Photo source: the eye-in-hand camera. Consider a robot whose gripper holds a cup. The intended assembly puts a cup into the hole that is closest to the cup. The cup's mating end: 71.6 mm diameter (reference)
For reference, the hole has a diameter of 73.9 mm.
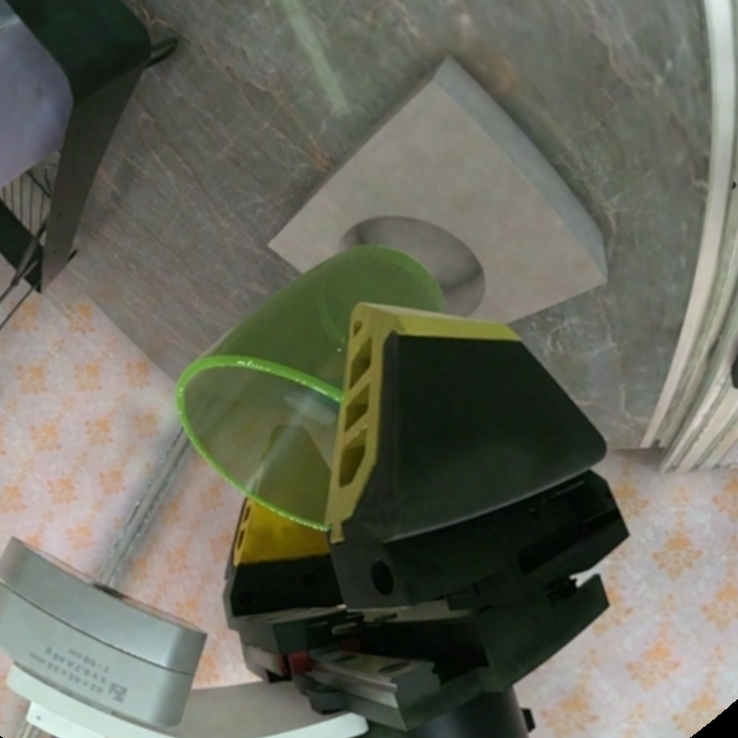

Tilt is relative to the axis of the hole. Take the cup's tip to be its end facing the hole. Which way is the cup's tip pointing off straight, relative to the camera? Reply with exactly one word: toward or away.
away

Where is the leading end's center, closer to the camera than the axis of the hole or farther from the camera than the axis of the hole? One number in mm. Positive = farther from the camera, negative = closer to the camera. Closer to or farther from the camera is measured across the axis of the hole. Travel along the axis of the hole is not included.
4.3
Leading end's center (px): (379, 305)
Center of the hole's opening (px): (408, 277)
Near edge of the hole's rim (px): (430, 222)
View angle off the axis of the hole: 49.1°
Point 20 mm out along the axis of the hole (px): (396, 309)
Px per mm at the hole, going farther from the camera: 1.4
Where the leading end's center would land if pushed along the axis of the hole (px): (390, 277)
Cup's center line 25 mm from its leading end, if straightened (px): (360, 349)
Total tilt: 17.7°
